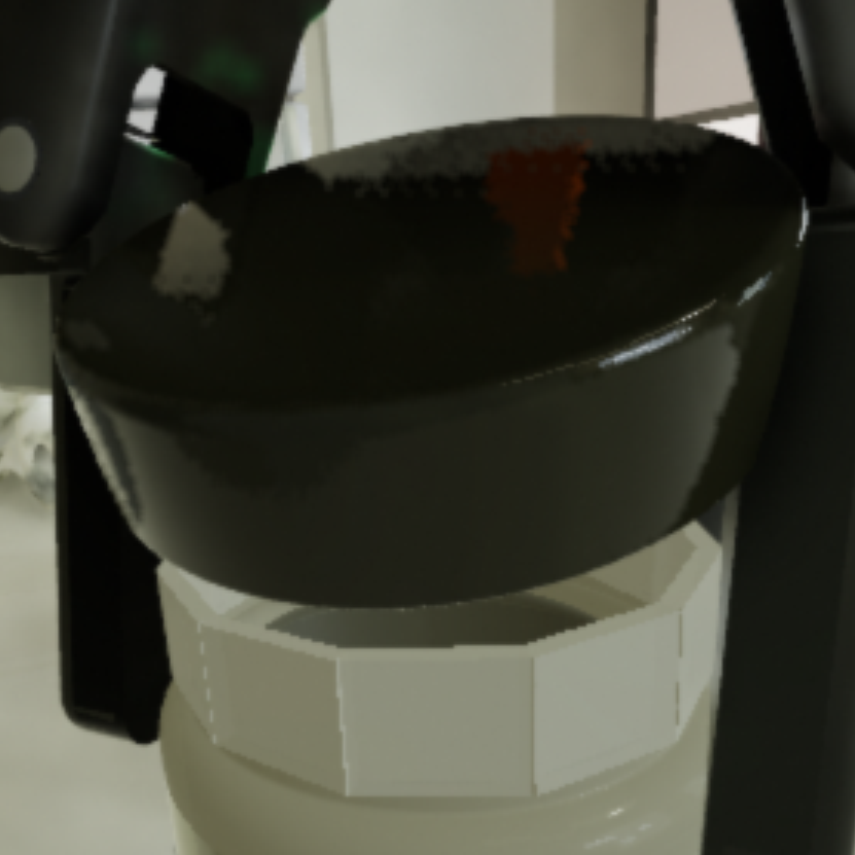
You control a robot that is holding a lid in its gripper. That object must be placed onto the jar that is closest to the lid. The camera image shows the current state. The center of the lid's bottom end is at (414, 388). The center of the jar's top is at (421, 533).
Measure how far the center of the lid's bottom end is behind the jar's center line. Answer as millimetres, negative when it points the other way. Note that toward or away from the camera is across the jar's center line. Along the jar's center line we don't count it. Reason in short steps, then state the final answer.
Lower end at (414, 388), jar at (421, 533)
Gap along the axis ≈ 10.7 mm
Pushed straight on, it lands at (421, 530)
Its miss has a component of 3.1 px away from the viewer
Scale that way ≈ 4.76 px/mm
Offset = 3.1 / 4.76 = 0.7 mm
Answer: 0.7
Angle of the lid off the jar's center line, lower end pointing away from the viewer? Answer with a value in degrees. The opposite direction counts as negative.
19
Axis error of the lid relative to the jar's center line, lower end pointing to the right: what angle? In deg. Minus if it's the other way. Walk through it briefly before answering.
Lower end at (414, 388)
10 mm back along its center line: (394, 252)
If it were straight, that would be at (407, 240)
The difference has a component of 13.3 px to the left
At about 15.56 px/mm, that's 13.3 / 15.56 = 0.9 mm
Its rear end leans asin(0.9 / 10) = 5° that way, so its lower end points to the right
Answer: 5
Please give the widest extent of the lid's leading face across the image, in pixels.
679
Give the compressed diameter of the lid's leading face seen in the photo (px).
342
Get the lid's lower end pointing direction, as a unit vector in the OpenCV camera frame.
[0.23, 0.80, 0.56]
